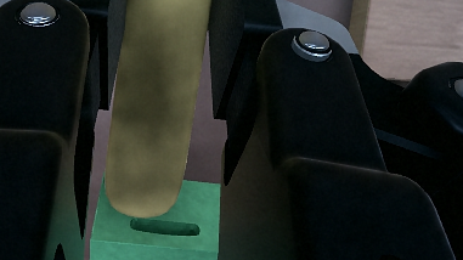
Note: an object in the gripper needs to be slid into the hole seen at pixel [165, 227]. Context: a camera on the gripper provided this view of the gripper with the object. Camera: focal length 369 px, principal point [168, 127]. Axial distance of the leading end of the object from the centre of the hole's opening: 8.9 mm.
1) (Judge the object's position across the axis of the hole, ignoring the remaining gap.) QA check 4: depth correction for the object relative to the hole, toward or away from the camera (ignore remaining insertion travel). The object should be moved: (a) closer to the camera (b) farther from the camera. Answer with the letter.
b
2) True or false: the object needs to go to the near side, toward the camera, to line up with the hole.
False
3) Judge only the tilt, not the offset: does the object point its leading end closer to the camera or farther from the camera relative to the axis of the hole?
closer
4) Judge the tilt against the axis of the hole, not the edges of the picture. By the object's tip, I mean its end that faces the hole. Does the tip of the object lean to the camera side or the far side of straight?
It leans to the camera side, by 6°.
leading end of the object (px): [138, 215]
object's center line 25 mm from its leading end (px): [147, 158]
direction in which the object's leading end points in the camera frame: [-0.15, 0.81, 0.57]
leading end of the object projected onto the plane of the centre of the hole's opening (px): [136, 230]
